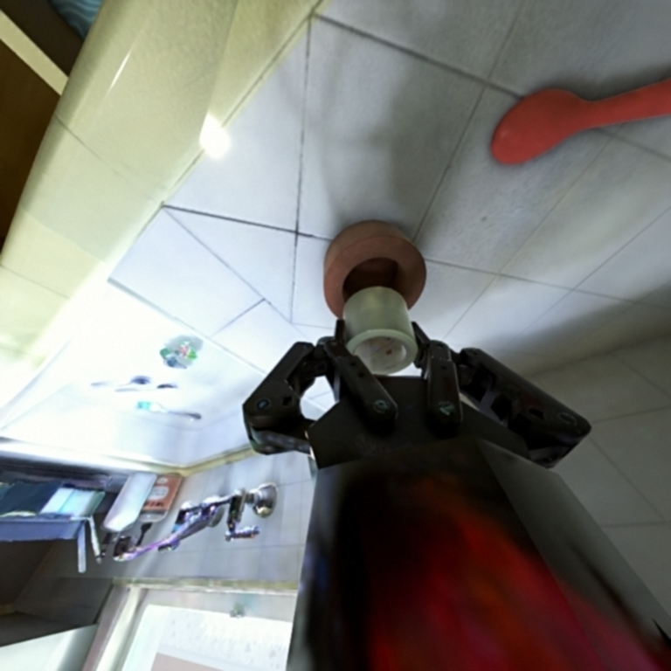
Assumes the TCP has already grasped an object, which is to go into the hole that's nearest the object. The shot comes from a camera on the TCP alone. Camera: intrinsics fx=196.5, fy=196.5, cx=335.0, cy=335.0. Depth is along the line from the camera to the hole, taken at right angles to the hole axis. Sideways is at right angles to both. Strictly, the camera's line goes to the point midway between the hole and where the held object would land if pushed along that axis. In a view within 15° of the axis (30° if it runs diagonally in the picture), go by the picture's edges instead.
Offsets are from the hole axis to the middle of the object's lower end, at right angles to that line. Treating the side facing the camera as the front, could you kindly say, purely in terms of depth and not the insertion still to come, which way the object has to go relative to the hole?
Toward the front
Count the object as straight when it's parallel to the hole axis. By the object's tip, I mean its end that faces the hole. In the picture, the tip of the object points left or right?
right
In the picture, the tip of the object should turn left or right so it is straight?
left
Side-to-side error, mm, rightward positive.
-6.8 mm
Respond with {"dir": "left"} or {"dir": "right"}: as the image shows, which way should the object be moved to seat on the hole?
{"dir": "right"}
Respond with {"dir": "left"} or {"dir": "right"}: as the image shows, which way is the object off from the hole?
{"dir": "left"}
